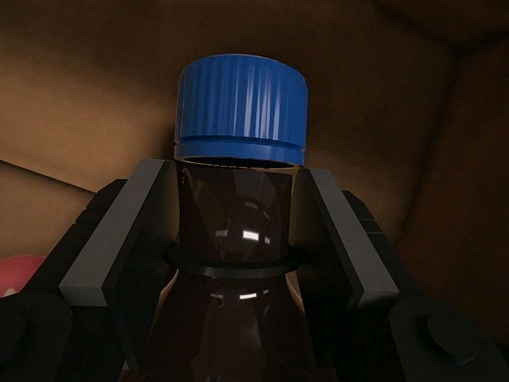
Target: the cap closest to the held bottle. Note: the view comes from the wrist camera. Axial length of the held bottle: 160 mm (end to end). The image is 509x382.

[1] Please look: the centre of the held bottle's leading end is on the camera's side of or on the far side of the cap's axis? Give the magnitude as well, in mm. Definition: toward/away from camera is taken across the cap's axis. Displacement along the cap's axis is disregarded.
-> Hard to tell from this view: somewhere between 10.0 mm to the camera's side and 3.0 mm to the far side. I'd look again from closer, or from another side.
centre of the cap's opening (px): (239, 163)
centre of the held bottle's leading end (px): (238, 172)
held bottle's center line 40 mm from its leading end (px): (228, 340)
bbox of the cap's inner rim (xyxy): [184, 157, 294, 168]
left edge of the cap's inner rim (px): (183, 159)
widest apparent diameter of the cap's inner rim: 110 px
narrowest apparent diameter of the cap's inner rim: 9 px
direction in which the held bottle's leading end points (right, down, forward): [0.06, -1.00, -0.02]
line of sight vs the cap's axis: 86 degrees
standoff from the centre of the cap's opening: 2.1 mm
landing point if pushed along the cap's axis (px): (239, 163)
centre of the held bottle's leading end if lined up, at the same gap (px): (239, 172)
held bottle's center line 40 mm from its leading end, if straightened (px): (228, 340)
